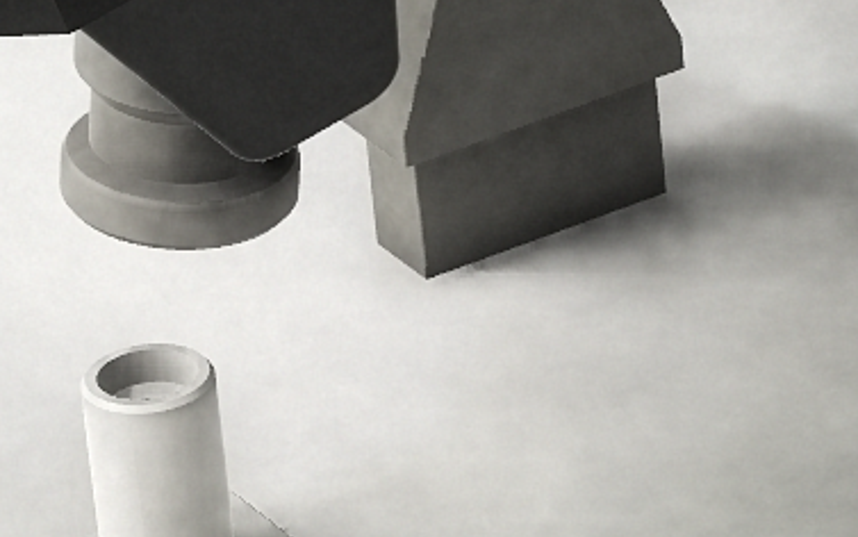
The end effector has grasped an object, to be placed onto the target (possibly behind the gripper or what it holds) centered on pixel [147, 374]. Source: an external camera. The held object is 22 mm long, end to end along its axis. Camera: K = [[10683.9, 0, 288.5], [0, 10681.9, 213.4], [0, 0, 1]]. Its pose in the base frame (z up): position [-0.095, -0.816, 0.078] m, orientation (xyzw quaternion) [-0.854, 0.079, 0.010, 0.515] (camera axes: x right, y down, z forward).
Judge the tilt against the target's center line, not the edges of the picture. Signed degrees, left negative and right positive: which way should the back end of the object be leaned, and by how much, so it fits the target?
-8°

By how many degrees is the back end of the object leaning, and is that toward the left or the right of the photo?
8°, toward the right.

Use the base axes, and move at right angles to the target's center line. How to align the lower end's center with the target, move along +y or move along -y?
-y

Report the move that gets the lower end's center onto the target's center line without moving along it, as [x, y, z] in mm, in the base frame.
[-3.3, -0.9, 0.0]

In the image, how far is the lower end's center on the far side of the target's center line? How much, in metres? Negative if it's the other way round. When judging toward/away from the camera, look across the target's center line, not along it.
0.001

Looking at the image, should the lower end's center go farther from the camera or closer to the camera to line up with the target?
Closer

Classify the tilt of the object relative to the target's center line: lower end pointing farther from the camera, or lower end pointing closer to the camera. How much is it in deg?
Farther, 1°

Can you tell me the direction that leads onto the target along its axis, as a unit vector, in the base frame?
[0.00, 0.00, -1.00]
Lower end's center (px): (178, 195)
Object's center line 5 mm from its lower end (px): (181, 122)
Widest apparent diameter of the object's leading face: 239 px
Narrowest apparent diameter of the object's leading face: 115 px
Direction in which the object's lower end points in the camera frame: [-0.04, 0.87, 0.48]
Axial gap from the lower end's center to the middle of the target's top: 0.011 m
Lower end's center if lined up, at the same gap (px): (127, 209)
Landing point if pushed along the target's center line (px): (198, 359)
